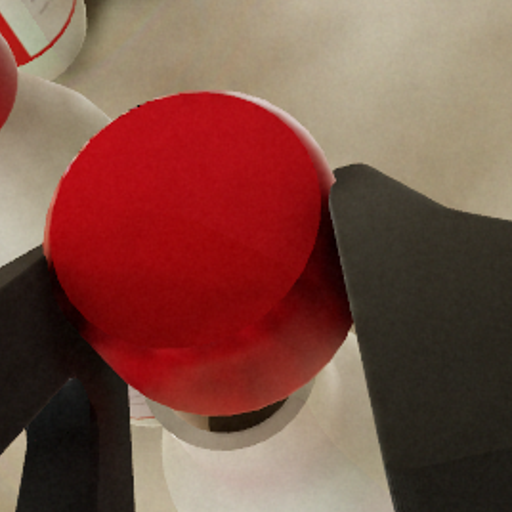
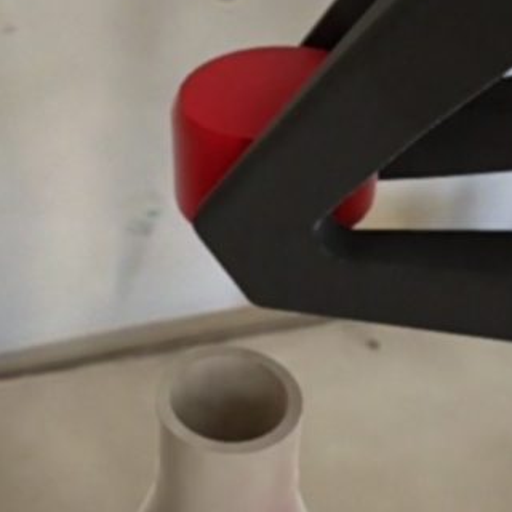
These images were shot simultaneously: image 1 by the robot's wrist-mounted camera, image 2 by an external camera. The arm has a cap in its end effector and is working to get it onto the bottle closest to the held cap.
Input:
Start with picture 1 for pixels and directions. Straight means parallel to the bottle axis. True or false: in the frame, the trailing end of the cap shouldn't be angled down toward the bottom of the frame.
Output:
False
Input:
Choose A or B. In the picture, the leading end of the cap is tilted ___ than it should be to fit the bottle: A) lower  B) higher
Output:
A
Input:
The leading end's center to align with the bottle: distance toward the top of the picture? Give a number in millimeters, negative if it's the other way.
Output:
2.1
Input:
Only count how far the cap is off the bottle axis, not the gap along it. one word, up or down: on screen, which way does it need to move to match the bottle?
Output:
up
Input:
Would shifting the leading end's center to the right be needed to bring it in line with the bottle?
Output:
no
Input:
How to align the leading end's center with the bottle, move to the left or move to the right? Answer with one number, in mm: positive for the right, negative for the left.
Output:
-6.5
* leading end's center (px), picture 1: (225, 278)
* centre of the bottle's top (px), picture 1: (227, 358)
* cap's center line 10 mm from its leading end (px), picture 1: (197, 235)
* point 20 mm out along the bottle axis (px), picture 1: (189, 305)
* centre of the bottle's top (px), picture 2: (228, 396)
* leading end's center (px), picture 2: (272, 188)
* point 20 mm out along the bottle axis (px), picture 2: (231, 292)
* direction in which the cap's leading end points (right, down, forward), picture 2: [0.13, 0.79, 0.60]
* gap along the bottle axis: 33.6 mm
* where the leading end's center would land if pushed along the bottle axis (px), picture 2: (261, 374)
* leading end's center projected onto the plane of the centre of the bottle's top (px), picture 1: (283, 374)
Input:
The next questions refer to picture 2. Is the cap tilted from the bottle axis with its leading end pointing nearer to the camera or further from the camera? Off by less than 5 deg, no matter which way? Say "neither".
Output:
neither
